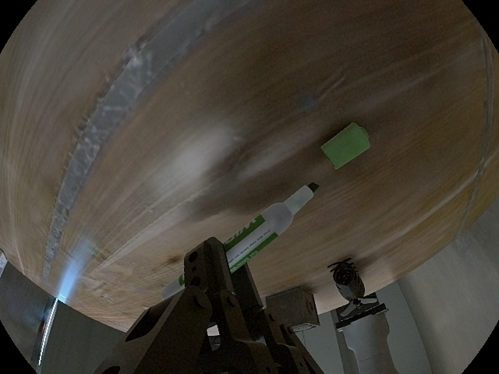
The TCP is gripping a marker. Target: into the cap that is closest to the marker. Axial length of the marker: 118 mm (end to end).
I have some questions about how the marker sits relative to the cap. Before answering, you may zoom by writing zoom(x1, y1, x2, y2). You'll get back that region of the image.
zoom(270, 120, 370, 220)
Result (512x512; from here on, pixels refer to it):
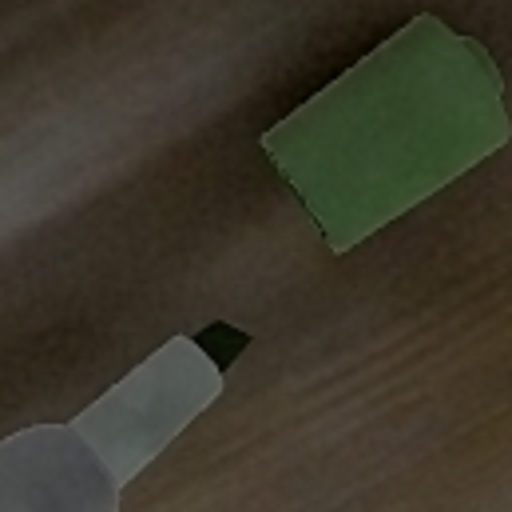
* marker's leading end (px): (247, 327)
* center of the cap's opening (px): (299, 196)
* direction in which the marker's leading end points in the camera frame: [0.77, -0.64, 0.00]
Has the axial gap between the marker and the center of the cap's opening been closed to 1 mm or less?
no
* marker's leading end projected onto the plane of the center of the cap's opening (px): (342, 262)
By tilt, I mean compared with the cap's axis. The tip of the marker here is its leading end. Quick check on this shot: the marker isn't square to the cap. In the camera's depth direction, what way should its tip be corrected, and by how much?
Toward the camera, 20°
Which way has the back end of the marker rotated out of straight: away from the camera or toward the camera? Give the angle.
Toward the camera, 20°
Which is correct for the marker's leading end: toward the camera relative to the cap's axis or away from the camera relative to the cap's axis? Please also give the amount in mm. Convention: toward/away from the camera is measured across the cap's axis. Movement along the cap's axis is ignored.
Hard to tell from this view: somewhere between 19.0 mm toward and 10.0 mm away. I'd look again from closer, or from another side.
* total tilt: 22°
